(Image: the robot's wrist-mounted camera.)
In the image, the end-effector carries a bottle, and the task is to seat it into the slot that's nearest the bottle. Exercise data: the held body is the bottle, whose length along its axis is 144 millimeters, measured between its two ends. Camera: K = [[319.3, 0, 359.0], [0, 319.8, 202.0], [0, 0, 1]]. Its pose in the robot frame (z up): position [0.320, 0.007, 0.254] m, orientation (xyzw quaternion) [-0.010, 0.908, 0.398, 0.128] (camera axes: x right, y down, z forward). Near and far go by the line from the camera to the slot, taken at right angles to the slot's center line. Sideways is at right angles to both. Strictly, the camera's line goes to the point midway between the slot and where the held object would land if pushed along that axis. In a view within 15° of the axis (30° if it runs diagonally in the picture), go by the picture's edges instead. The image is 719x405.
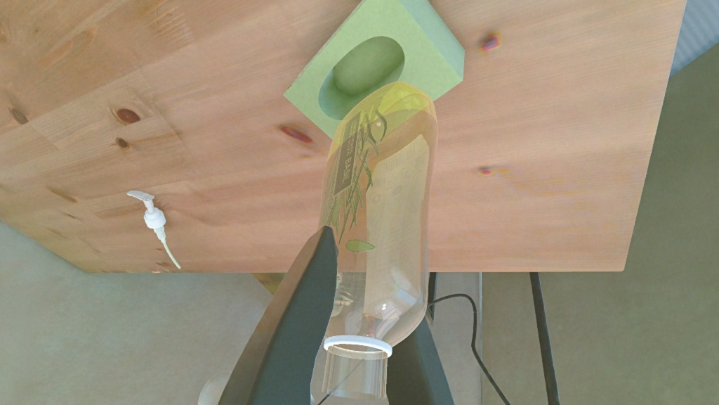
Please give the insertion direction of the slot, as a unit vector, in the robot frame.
[0.00, 0.00, -1.00]
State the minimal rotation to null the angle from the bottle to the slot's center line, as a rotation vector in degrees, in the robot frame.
[5, 7, 0]
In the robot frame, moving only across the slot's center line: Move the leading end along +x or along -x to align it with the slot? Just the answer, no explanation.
+x
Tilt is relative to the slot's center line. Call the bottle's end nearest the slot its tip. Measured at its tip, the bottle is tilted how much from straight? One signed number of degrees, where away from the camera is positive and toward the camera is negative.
-1.7°
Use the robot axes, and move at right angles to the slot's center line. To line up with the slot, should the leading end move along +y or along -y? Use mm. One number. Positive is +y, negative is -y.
-4
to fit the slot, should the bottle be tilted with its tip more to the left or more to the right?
right
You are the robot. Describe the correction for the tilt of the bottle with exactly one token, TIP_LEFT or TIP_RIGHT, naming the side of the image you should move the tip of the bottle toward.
TIP_RIGHT
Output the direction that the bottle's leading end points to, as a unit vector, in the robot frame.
[0.13, -0.09, -0.99]
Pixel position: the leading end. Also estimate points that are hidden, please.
[379, 121]
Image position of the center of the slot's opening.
[358, 83]
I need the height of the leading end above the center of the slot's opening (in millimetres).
40 mm
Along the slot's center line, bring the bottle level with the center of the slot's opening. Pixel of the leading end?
[390, 89]
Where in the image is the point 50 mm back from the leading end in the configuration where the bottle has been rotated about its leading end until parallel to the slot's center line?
[359, 176]
